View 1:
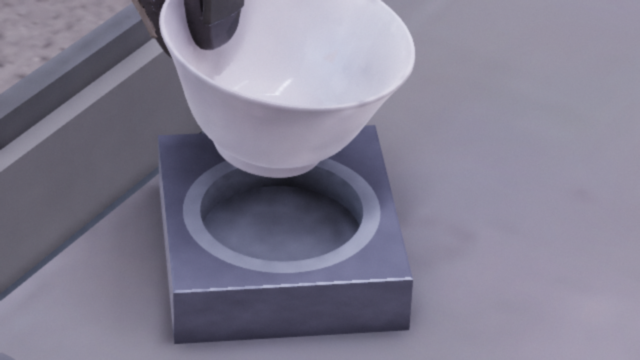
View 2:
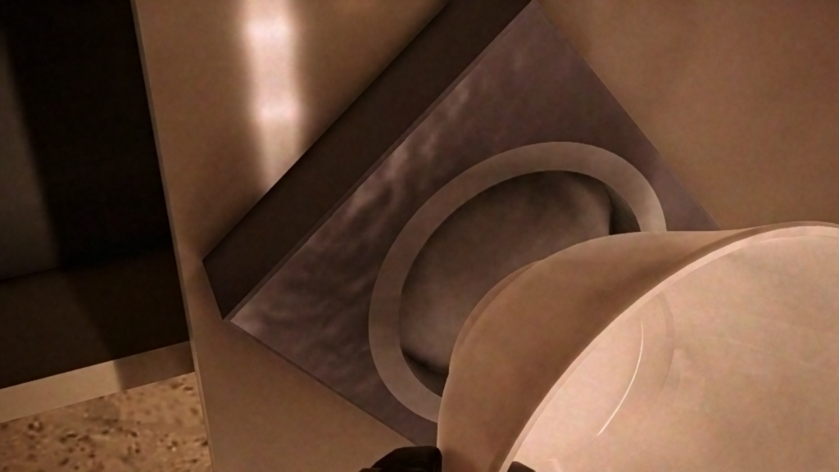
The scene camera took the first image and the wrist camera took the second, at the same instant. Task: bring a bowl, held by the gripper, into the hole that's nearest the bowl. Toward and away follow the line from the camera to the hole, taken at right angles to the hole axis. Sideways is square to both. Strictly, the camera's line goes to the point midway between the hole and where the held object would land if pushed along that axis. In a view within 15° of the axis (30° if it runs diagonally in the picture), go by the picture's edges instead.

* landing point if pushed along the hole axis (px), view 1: (267, 195)
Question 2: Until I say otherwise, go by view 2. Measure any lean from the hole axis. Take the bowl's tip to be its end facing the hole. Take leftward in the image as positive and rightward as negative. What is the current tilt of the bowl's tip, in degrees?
8°
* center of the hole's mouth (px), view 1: (281, 209)
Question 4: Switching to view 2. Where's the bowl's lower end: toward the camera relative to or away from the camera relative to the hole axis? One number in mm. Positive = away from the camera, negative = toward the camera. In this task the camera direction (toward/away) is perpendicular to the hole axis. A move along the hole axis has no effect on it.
-11.6
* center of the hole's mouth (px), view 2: (525, 295)
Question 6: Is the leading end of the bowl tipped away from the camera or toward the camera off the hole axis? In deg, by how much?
0°
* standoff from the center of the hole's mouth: 32.7 mm
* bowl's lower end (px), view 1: (268, 144)
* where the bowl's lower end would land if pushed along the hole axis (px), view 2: (487, 289)
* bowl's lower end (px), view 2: (538, 351)
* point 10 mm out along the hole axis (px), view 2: (540, 312)
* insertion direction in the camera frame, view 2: [-0.36, -0.46, 0.81]
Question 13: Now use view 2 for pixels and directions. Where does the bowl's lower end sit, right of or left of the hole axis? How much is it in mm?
left, 7.5 mm
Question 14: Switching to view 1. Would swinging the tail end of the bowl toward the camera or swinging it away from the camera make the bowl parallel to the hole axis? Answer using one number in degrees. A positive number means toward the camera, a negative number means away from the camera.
0
